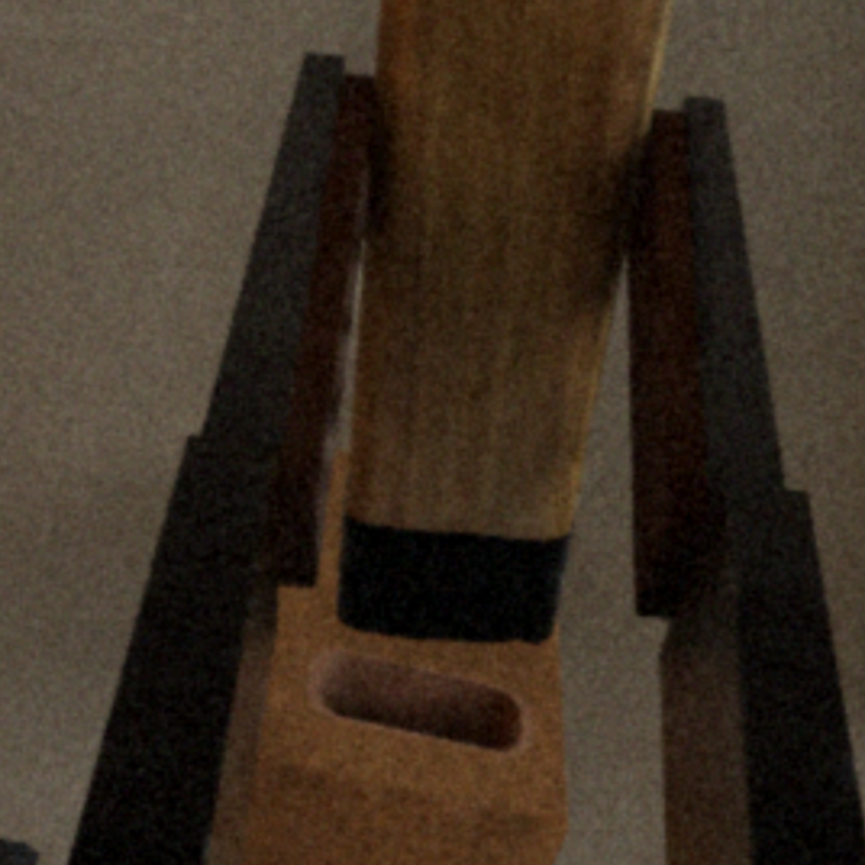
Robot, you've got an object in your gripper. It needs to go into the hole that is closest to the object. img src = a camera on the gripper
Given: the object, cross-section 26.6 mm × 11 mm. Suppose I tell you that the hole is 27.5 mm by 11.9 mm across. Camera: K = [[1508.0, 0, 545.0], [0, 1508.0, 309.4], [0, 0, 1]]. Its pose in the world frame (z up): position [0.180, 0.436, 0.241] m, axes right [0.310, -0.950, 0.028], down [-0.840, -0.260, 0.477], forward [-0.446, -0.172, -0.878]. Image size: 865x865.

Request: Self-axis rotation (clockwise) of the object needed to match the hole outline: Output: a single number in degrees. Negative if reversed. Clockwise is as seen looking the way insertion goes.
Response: 1.2
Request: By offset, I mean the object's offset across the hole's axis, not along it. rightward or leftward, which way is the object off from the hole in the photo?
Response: leftward
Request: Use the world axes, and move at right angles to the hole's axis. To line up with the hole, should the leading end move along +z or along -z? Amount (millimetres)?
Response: 6.2 mm -z
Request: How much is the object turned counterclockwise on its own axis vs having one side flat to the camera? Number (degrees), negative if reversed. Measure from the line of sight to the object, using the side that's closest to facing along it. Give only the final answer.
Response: 3.6
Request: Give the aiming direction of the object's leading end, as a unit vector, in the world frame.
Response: [-0.97, -0.19, -0.14]
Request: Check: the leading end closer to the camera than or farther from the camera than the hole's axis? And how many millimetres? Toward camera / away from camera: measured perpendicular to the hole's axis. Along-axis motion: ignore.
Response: 6.5 mm closer
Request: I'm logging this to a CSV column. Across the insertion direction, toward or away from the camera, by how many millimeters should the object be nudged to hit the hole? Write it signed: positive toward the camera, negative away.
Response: -6.5
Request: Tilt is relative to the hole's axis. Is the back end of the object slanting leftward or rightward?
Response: It slants leftward.
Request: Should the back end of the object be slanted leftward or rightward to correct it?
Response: It should be slanted rightward.
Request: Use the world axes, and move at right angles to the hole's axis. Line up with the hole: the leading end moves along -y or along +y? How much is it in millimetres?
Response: 2.4 mm -y
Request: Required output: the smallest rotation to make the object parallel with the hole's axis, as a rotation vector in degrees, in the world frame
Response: [0, 8, -11]
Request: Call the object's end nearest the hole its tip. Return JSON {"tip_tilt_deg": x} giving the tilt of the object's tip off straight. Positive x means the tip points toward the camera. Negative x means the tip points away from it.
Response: {"tip_tilt_deg": -10.4}
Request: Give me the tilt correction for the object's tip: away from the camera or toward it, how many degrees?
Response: Toward the camera, 10.4°
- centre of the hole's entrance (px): (421, 701)
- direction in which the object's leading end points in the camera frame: [-0.13, 0.80, 0.59]
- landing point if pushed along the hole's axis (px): (401, 731)
